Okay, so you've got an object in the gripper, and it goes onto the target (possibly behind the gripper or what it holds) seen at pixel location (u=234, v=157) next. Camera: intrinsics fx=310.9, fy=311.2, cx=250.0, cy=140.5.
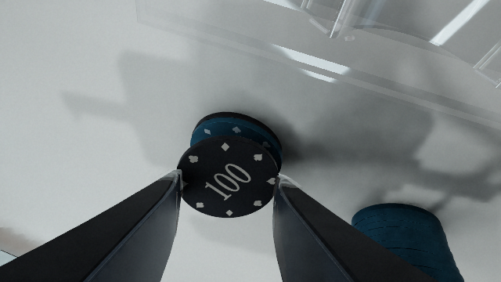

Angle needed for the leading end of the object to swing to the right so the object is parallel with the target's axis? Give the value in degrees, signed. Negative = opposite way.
11
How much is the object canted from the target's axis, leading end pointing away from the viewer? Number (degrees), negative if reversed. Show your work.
Leading end at (227, 177)
10 mm back along its center line: (227, 195)
If it were straight, that would be at (219, 199)
The difference has a component of 4.1 px toward the viewer
At about 1.43 px/mm, that's 4.1 / 1.43 = 2.9 mm
Its rear end leans asin(2.9 / 10) = 17° that way, so its leading end points away from the viewer
Answer: 17
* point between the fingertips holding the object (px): (227, 180)
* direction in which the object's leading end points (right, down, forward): [-0.04, -0.56, 0.83]
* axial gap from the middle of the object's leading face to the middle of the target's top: 11.4 mm
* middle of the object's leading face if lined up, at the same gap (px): (226, 179)
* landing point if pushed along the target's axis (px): (235, 154)
